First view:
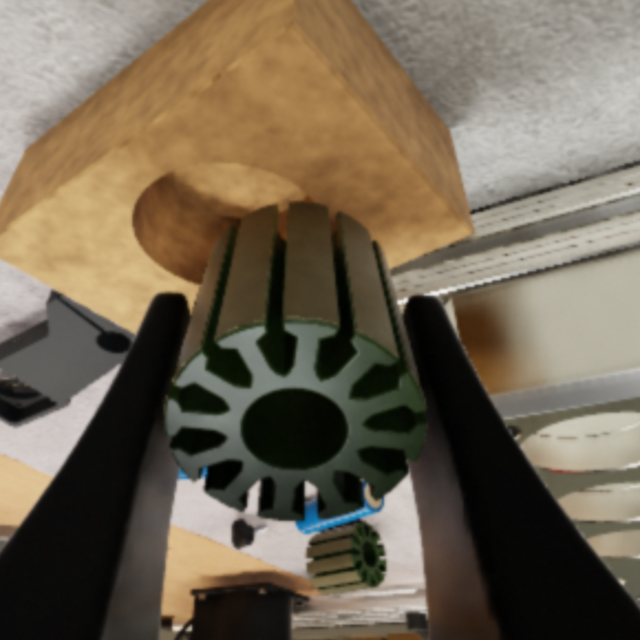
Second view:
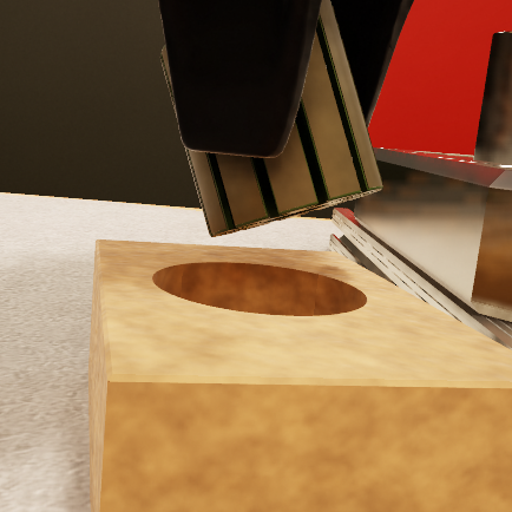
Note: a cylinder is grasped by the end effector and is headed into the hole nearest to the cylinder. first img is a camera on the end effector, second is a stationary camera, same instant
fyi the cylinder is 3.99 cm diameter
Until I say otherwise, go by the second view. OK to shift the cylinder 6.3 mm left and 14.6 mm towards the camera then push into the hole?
Not yet. Tilt the cylinder's tail end 22 degrees right and 9 degrees towards the camera, pivoting on its leading end. Then make that move, and slide it straight in.
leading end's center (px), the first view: (297, 285)
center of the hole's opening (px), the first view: (229, 234)
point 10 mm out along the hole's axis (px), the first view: (225, 268)
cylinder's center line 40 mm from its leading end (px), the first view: (294, 419)
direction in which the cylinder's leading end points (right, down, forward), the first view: [0.02, -0.42, 0.91]
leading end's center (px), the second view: (295, 213)
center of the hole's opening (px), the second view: (258, 285)
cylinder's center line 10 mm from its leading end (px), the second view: (283, 171)
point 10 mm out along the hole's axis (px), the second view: (263, 238)
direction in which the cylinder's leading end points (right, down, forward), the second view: [0.27, 0.96, -0.01]
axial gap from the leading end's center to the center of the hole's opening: 14.0 mm
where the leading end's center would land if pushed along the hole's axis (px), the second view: (289, 274)
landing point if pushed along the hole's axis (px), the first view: (298, 236)
